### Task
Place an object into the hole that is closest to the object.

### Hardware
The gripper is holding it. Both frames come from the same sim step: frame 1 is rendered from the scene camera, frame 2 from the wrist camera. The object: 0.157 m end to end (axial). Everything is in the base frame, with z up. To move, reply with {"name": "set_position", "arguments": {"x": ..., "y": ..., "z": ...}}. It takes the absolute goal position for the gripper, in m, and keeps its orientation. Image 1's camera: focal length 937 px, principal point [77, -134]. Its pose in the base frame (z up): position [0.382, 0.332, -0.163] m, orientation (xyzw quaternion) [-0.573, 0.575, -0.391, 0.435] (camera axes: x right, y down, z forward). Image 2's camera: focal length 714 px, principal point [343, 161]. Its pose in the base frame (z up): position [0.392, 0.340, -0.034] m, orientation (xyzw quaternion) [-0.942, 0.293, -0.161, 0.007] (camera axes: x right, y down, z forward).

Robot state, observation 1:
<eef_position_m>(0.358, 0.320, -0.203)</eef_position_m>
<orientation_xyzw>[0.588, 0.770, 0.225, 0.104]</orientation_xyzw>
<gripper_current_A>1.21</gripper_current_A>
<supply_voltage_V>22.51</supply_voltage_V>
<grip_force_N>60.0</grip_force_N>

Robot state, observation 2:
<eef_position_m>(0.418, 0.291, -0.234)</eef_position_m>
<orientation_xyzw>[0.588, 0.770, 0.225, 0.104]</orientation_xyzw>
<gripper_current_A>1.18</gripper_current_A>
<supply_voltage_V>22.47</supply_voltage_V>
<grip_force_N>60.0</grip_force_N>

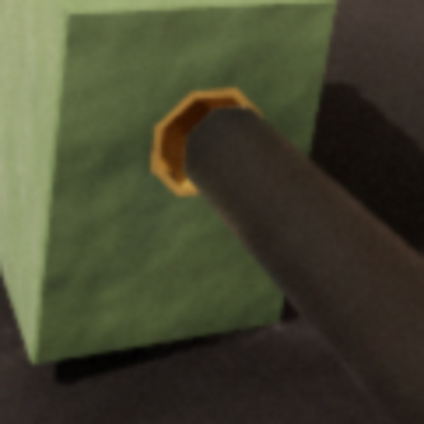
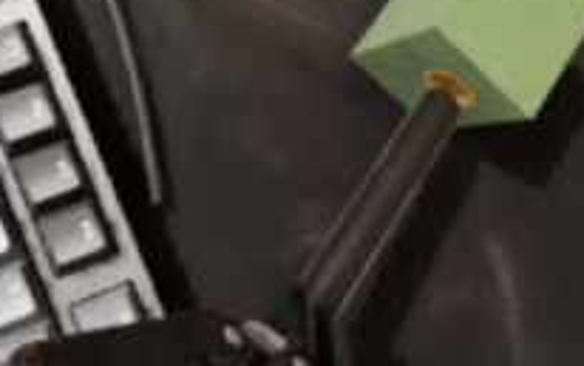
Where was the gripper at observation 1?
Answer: (0.358, 0.320, -0.203)

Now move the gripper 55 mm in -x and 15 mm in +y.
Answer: {"name": "set_position", "arguments": {"x": 0.363, "y": 0.306, "z": -0.234}}

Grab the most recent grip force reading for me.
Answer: 60.0 N
